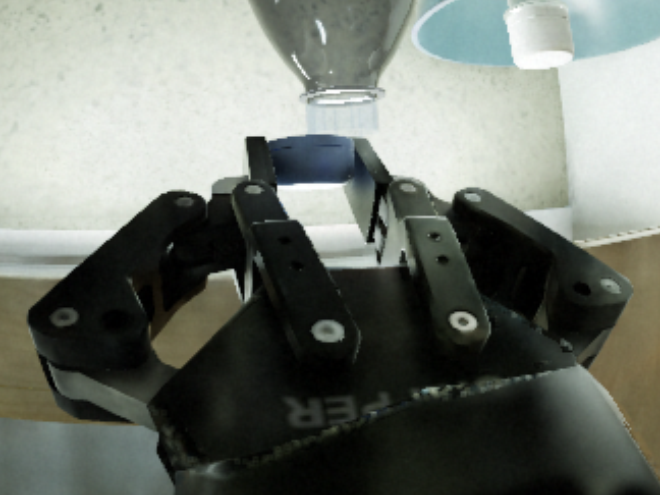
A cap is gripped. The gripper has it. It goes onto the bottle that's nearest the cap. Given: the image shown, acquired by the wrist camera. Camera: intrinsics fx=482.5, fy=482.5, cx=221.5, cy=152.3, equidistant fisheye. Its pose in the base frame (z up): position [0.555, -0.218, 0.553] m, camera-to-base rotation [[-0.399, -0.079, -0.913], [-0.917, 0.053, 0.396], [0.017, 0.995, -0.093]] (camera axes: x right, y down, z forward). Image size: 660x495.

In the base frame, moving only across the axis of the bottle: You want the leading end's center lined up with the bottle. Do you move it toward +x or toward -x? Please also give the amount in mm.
Hard to tell from this view: probably between 11 mm -x and 5 mm +x. A closer look or another angle would help.

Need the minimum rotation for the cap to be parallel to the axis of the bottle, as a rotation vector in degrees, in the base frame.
[-2, -4, 0]

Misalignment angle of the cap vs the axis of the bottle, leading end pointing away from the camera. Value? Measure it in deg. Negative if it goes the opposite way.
4

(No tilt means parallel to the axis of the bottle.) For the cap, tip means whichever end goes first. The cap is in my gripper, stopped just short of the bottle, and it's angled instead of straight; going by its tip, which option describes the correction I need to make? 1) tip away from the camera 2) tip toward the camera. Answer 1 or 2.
2

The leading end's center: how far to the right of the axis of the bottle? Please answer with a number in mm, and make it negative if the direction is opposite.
-13

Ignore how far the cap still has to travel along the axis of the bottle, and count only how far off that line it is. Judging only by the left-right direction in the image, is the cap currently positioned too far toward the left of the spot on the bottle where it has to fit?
Yes

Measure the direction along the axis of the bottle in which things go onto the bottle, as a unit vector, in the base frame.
[0.00, 0.00, -1.00]

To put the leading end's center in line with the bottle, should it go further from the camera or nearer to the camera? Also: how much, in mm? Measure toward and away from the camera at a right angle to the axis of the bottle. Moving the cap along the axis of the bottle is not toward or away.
Unclear from this view: somewhere between 8 mm nearer and 15 mm further. A closer look or another angle would help.
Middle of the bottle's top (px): (344, 134)
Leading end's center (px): (307, 143)
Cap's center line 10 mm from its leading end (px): (309, 171)
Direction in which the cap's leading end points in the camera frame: [-0.02, -0.99, 0.17]
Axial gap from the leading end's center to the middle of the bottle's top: 3 mm
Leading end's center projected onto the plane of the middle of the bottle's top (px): (307, 134)
